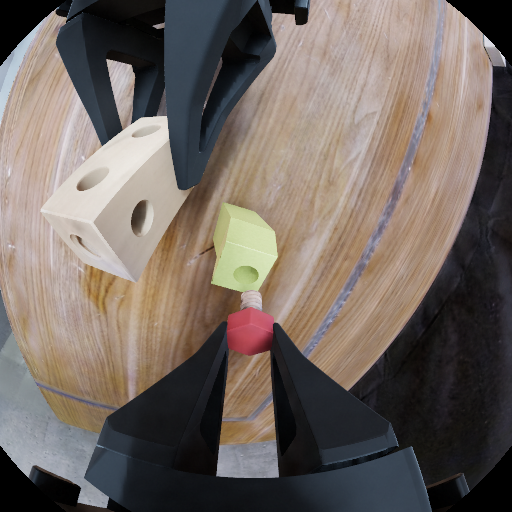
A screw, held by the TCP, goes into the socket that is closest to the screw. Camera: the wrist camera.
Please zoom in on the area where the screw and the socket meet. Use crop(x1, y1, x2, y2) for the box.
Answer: crop(190, 240, 320, 370)
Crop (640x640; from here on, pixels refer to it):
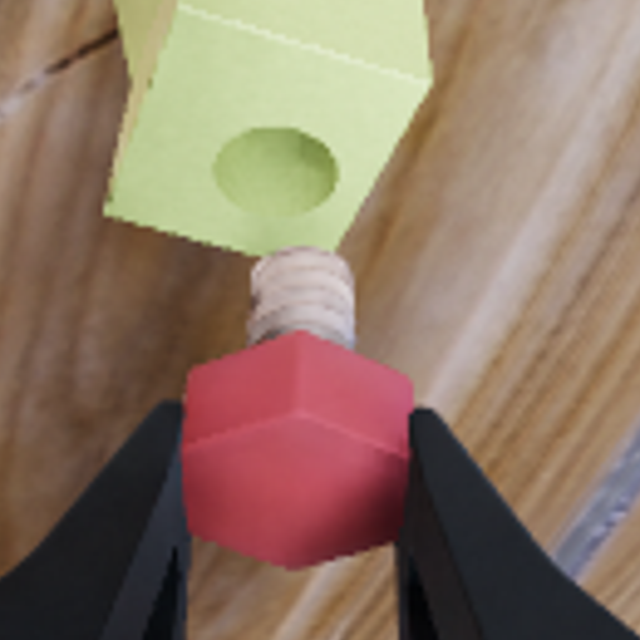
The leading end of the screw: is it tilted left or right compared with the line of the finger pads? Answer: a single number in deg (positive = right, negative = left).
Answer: 0.5
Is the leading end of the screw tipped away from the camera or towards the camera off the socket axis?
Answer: Away
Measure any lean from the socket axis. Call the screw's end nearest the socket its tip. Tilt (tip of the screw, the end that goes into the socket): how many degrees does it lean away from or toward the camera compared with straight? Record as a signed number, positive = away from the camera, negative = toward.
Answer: 8.1°
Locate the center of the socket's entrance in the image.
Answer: [276, 173]
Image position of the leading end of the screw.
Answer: [303, 279]
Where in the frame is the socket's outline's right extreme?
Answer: [338, 176]
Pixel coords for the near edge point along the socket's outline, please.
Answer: [277, 126]
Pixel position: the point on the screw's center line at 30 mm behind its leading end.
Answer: [296, 476]
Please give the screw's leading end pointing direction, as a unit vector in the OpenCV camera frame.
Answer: [0.00, -0.51, 0.86]
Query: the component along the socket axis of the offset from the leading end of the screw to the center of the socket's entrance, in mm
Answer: 19 mm
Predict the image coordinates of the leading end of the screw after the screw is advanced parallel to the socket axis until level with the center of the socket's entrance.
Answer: [306, 172]
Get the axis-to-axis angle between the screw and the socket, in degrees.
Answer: 8.1°
